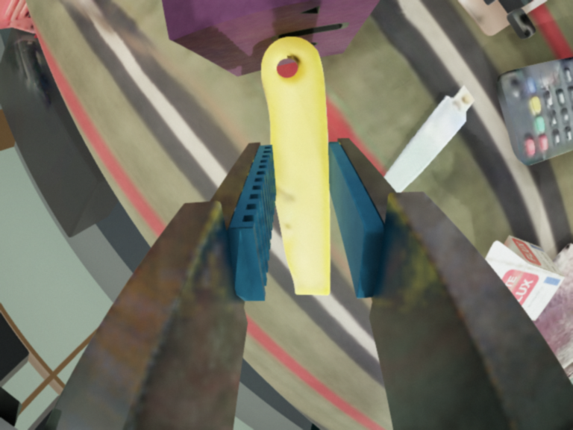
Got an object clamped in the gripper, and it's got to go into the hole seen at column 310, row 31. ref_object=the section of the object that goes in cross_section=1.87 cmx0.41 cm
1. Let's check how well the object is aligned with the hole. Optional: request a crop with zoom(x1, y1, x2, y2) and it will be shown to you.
zoom(120, 10, 410, 300)
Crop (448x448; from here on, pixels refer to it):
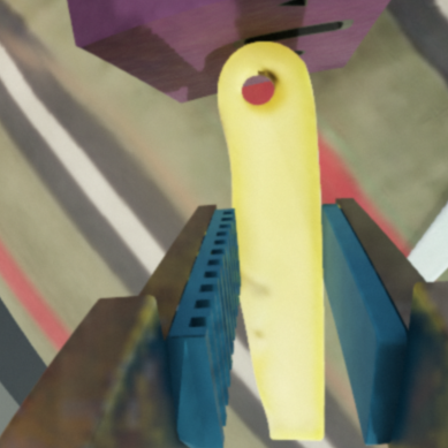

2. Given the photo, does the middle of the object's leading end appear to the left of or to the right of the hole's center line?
left

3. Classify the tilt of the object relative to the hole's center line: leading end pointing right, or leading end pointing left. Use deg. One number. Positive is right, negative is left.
8

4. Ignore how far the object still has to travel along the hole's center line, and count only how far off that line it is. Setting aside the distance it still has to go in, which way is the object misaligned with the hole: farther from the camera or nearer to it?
Nearer

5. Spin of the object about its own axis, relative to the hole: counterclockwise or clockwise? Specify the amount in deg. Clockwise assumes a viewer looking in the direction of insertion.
0°

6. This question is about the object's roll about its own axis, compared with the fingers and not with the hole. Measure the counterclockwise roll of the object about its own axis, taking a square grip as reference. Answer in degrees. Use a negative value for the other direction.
1
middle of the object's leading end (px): [260, 42]
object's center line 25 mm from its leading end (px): [272, 163]
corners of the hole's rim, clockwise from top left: [243, 39], [344, 20], [340, 29], [245, 47]
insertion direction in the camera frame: [-0.22, -0.92, -0.32]
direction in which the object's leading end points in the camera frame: [-0.10, -0.94, -0.33]
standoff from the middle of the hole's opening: 1 mm
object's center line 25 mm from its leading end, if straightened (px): [288, 160]
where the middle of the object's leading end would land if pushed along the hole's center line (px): [258, 36]
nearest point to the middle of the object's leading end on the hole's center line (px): [295, 39]
